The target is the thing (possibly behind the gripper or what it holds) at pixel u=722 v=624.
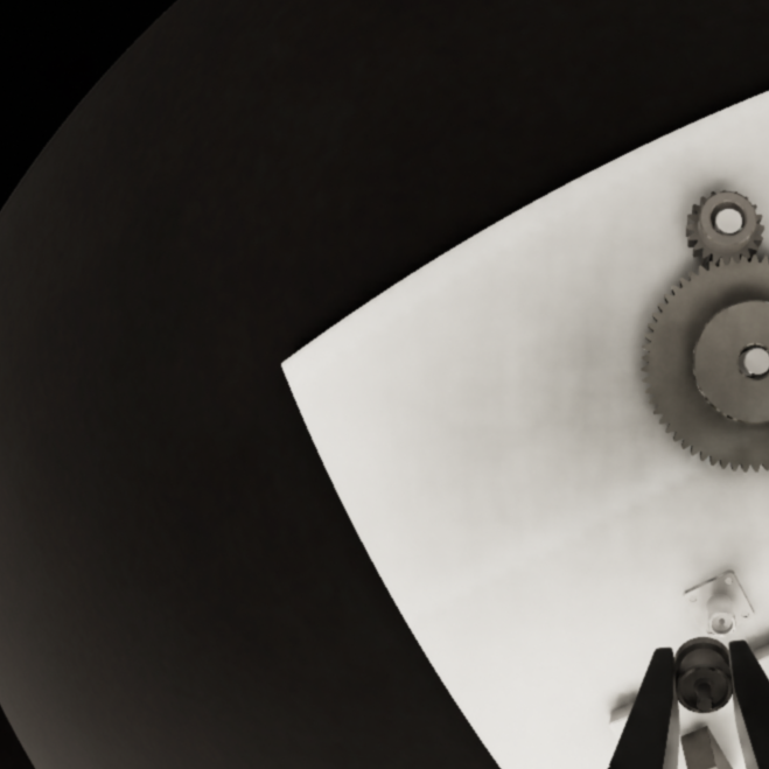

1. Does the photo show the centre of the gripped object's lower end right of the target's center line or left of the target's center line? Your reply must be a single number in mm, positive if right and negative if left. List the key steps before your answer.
Leading end at [702, 661], target at [722, 624]
Gap along the axis ≈ 24.6 mm
Pushed straight on, it lands at [700, 625]
Its miss has a component of 21.7 px left
Scale that way ≈ 3.43 px/mm
Offset = 21.7 / 3.43 = 6.3 mm
=> -6.3

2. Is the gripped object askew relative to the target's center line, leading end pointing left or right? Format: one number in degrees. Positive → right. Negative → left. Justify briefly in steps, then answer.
Leading end at [702, 661]
20 mm back along its center line: [704, 700]
If it were straight, that would be at [705, 700]
The difference has a component of 0.2 px left
At about 4.46 px/mm, that's 0.2 / 4.46 = 0.0 mm
Its tail end leans asin(0.0 / 20) = 0° that way
=> 0

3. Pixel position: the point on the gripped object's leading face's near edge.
[699, 636]

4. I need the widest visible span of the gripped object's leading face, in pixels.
58

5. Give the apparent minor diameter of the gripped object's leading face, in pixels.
50

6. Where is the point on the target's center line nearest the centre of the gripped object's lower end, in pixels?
[727, 661]
